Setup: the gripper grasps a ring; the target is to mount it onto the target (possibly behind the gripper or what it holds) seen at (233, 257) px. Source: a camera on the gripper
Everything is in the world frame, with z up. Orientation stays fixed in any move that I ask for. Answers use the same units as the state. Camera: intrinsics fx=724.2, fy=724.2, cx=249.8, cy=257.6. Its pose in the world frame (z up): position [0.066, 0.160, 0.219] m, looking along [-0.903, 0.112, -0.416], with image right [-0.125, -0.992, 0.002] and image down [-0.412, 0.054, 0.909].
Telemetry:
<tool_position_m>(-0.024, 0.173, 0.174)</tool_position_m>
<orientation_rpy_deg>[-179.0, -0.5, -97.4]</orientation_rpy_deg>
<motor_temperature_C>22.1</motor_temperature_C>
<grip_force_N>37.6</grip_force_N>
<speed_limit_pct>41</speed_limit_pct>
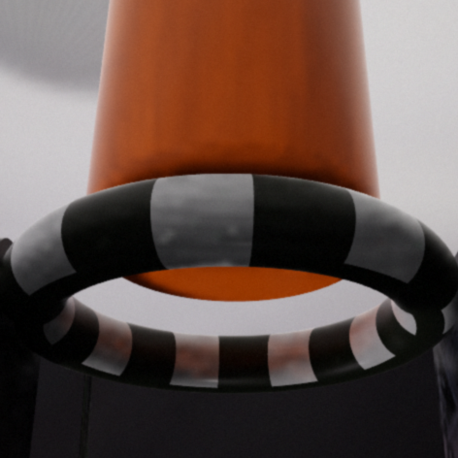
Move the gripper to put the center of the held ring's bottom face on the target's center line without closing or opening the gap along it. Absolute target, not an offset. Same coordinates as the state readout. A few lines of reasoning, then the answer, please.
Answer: Now at (-0.024, 0.173, 0.174)
Move by (0.002, -0.001, 0.000)
x: -0.024 + 0.002 = -0.022
y: 0.173 - 0.001 = 0.172
z: 0.174 + 0.000 = 0.174
Answer: (-0.022, 0.172, 0.174)
